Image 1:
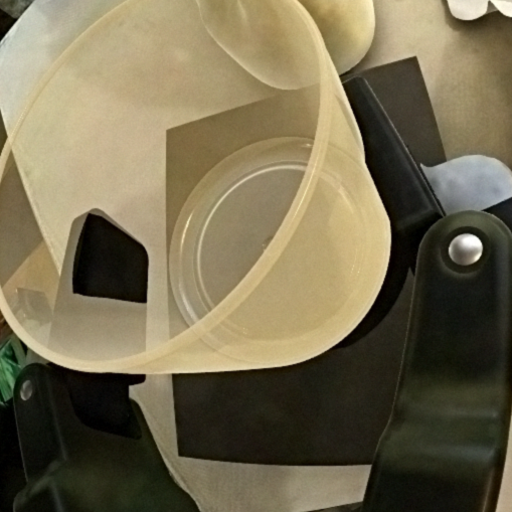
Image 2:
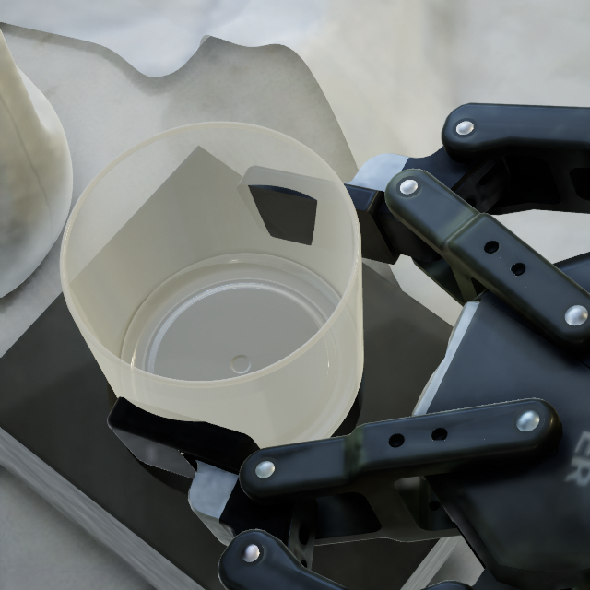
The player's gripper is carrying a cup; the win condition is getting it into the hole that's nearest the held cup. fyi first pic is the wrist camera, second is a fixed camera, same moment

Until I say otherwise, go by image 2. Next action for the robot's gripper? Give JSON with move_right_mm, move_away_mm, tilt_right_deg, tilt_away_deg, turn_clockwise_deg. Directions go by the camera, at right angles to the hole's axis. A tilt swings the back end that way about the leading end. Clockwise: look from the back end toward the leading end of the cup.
{"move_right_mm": -1.6, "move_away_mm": 2.9, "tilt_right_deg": 5, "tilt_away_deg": -4, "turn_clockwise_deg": 0}
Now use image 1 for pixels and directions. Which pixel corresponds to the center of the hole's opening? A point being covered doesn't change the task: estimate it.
(297, 244)
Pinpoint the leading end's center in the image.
(274, 247)
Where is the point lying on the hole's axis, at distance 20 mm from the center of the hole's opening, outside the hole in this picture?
(270, 231)
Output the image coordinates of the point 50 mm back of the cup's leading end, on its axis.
(149, 163)
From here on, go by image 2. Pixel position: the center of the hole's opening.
(236, 379)
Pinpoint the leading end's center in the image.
(241, 367)
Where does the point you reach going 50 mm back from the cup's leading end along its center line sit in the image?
(214, 269)
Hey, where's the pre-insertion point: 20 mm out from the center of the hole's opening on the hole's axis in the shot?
(234, 349)
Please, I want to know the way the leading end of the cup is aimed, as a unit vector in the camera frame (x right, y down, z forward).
[0.09, 0.46, 0.88]
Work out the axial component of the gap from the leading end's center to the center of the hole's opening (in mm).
15.6 mm
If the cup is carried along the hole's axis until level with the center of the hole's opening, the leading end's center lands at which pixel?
(242, 389)
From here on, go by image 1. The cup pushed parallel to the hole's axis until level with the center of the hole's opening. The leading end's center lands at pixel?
(295, 255)
